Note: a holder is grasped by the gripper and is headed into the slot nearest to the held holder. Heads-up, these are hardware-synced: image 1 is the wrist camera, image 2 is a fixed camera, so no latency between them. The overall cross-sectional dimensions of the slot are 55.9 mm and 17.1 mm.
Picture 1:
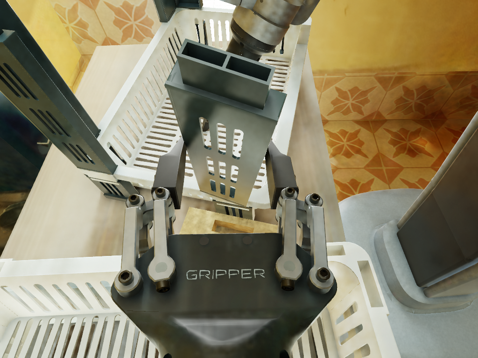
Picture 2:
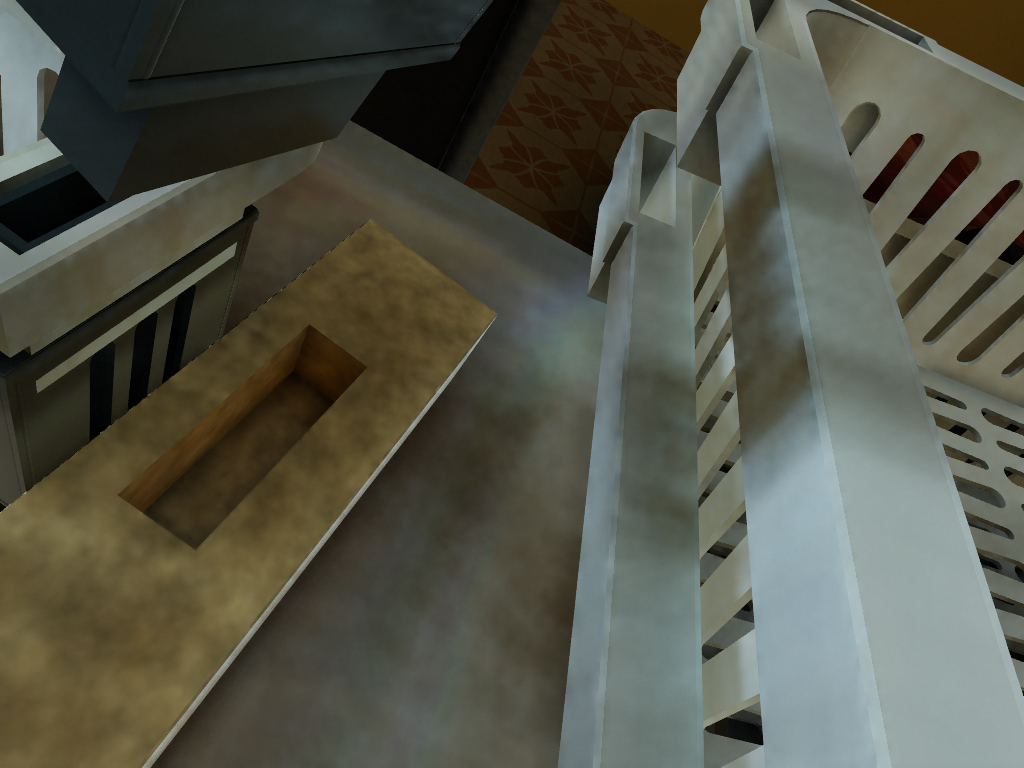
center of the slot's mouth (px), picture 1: (232, 229)
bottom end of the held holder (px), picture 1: (225, 196)
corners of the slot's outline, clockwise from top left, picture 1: (215, 219), (254, 228), (251, 239), (211, 230)
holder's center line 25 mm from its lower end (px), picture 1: (225, 191)
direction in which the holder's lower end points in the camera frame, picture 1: [-0.05, 0.29, 0.96]
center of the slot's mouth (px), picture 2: (260, 422)
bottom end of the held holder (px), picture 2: (218, 134)
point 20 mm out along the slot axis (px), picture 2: (276, 371)
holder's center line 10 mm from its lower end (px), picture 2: (253, 74)
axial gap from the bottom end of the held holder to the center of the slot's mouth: 69 mm
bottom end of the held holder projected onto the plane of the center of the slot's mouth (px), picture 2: (183, 409)
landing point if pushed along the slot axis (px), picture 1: (229, 219)
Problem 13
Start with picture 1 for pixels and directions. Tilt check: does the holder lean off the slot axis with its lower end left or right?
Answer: left
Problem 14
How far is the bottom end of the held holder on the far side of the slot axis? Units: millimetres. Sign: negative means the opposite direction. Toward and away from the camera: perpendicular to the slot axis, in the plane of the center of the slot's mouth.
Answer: 15
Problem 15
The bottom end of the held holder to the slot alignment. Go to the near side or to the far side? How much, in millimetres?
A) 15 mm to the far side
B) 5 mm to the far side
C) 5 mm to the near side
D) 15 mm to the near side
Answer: D
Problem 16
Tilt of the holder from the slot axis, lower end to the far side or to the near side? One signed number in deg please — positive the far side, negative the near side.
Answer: 16
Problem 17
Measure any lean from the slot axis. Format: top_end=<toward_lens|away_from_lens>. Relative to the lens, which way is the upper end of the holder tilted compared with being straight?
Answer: top_end=toward_lens
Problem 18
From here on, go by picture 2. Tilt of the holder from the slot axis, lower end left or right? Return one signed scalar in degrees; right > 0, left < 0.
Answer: -16
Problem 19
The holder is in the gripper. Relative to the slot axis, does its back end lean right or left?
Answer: right
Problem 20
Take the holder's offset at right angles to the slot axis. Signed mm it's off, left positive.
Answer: 15 mm
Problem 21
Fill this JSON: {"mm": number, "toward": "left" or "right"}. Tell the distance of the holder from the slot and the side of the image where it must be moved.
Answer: {"mm": 15, "toward": "right"}
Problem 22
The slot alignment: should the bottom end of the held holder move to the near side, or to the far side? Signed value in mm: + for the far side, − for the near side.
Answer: 0
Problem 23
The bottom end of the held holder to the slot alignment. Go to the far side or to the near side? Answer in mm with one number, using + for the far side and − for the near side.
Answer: 0
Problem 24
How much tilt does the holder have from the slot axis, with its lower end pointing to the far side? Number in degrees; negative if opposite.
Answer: -1
